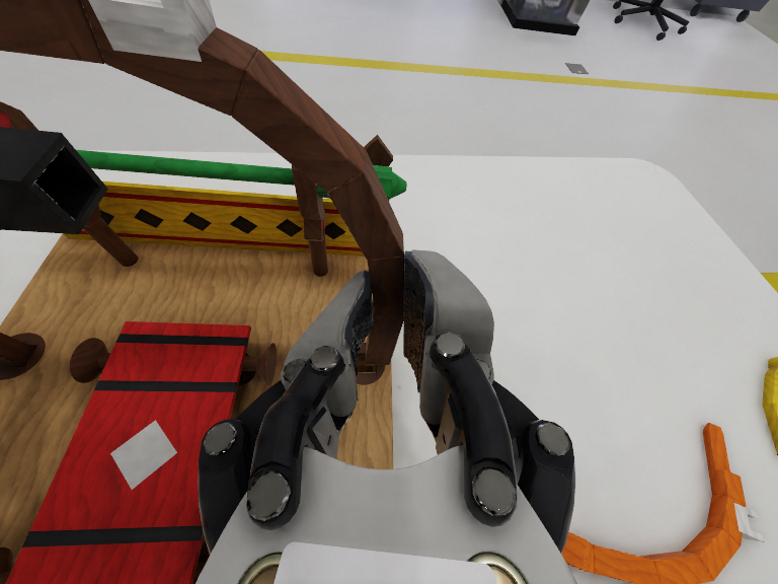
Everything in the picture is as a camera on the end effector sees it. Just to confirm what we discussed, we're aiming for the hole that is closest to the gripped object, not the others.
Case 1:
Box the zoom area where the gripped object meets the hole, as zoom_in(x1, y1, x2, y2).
zoom_in(320, 300, 430, 410)
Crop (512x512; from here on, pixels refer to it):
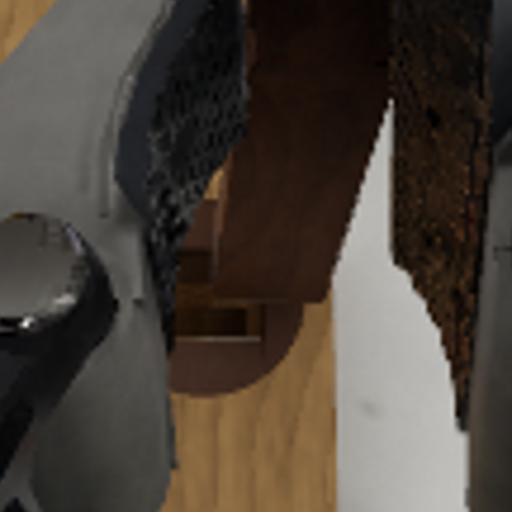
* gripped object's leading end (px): (266, 272)
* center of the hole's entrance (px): (204, 294)
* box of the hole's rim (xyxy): [144, 250, 262, 338]
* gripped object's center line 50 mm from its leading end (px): (307, 92)
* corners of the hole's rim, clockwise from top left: (149, 250), (262, 254), (261, 338), (144, 335)
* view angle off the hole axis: 17.7°
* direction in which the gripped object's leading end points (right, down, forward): [-0.12, 0.56, 0.82]
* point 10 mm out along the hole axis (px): (208, 270)
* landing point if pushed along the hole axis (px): (262, 287)
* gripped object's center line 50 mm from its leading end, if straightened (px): (306, 119)
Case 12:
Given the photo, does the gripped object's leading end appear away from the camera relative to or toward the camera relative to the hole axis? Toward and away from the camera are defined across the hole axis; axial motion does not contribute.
away
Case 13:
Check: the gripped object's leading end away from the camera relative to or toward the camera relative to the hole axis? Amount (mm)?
away, 2.5 mm
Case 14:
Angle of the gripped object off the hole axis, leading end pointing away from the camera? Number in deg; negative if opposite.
-3.6
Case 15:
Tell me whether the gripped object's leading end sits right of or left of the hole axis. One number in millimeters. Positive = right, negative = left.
7.6
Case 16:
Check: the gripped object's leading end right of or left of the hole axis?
right
